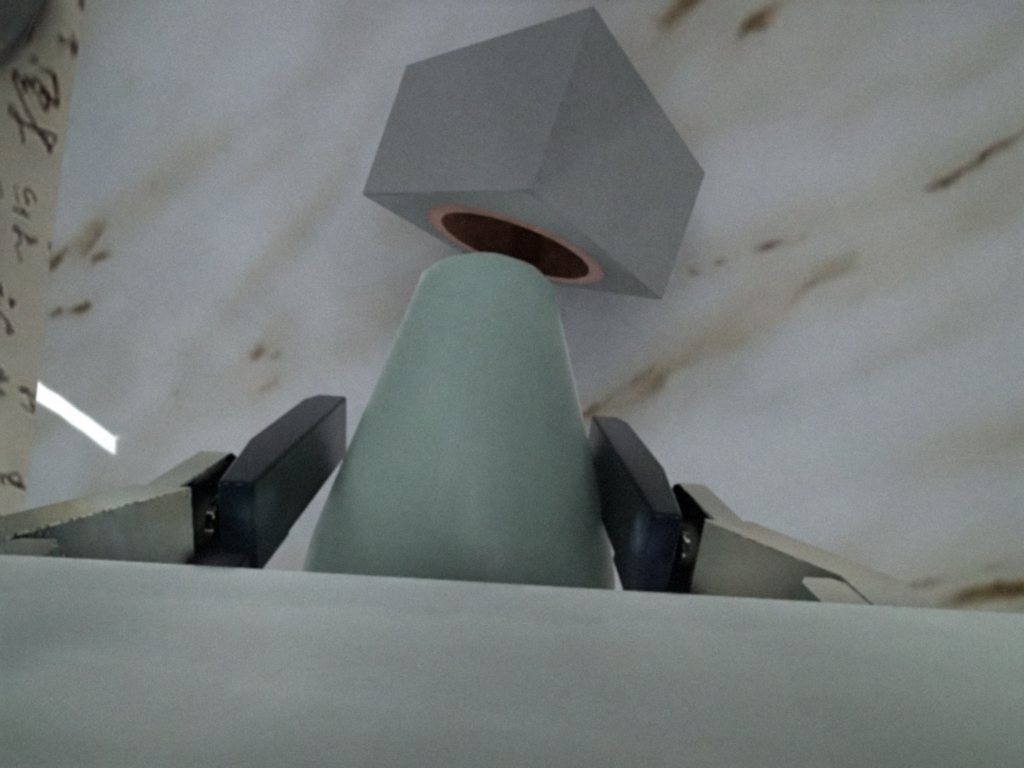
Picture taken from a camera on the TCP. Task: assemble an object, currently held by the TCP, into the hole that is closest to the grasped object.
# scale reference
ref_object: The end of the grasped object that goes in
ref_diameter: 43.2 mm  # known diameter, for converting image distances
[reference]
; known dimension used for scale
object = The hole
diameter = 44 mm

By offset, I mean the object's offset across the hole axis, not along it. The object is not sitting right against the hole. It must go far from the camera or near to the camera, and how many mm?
Far from the camera, by 13.2 mm.
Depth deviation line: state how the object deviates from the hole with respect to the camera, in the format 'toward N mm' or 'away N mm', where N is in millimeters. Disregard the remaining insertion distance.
toward 13.2 mm
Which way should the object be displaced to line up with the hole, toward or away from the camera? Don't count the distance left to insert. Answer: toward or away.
away
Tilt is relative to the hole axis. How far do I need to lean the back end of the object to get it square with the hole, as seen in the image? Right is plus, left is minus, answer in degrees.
-13°
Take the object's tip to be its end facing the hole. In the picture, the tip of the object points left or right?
left
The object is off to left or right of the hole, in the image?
Left
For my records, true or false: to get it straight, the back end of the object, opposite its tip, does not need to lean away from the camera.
False
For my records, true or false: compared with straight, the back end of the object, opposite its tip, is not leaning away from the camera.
True
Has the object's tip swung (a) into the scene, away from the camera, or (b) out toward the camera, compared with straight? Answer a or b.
a
